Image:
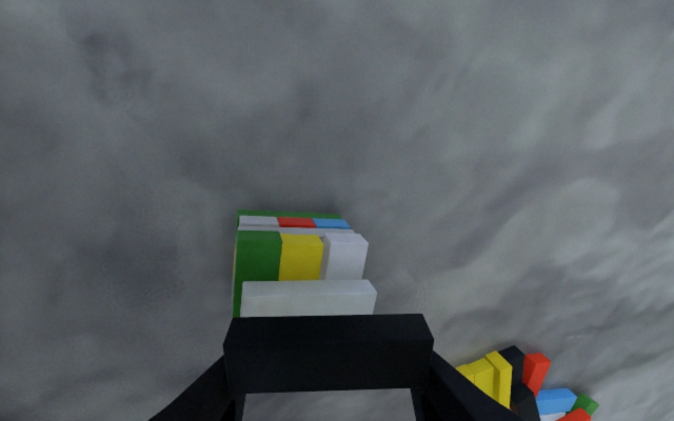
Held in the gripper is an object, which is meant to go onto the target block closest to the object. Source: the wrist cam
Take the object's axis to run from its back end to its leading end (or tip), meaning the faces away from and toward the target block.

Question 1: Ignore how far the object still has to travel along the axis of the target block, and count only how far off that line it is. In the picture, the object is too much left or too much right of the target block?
Too much left

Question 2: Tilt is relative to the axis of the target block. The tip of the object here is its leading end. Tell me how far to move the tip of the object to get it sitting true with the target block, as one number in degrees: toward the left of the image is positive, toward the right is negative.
14°

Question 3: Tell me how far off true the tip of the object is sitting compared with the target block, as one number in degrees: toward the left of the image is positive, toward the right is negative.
-14°

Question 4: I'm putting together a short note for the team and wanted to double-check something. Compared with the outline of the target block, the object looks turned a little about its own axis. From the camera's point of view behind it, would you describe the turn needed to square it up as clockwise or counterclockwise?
Clockwise

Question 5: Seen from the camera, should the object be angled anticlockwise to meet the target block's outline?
No

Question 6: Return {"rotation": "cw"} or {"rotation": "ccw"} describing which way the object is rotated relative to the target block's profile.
{"rotation": "ccw"}

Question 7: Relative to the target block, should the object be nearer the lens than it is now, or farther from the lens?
Nearer
